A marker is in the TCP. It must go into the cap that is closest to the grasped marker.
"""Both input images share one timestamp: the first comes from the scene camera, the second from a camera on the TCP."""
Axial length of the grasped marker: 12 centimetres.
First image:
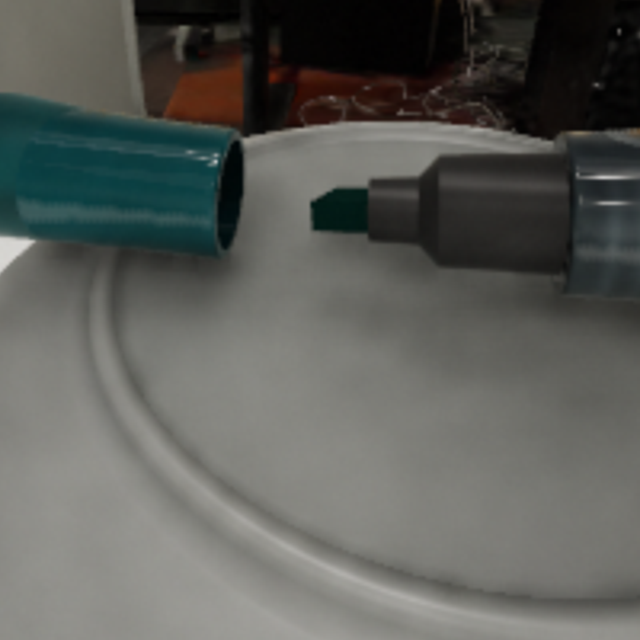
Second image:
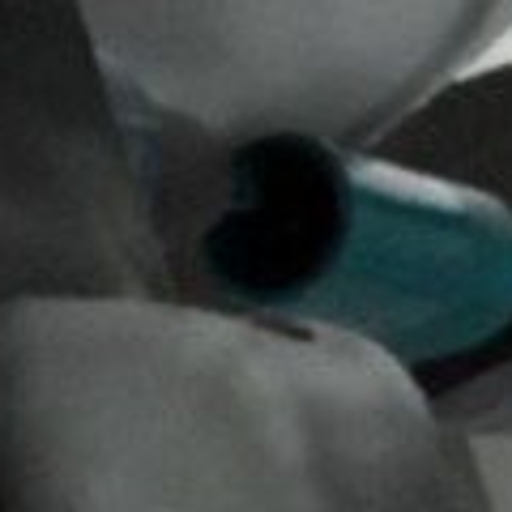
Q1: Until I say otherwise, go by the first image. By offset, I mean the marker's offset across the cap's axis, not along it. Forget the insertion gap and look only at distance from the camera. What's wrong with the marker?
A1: Too close to the camera.
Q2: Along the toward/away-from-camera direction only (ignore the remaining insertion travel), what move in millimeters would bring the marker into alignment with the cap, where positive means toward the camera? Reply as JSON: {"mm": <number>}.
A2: {"mm": -3.0}
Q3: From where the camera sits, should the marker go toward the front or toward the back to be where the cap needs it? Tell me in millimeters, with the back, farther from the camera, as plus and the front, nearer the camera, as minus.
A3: +3.0 mm
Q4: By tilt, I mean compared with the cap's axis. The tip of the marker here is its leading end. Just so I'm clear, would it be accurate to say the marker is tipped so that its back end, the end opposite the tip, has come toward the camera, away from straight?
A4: Yes
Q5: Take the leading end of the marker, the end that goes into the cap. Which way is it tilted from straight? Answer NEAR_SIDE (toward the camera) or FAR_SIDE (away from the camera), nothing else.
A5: FAR_SIDE
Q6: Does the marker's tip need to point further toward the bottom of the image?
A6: No
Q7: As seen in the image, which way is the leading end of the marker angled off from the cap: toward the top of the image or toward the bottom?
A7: bottom
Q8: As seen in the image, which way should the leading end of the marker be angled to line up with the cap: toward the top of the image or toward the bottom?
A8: top
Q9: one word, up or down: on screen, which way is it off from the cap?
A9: down
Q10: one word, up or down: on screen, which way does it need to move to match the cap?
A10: up
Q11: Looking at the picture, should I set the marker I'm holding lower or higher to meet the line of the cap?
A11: higher
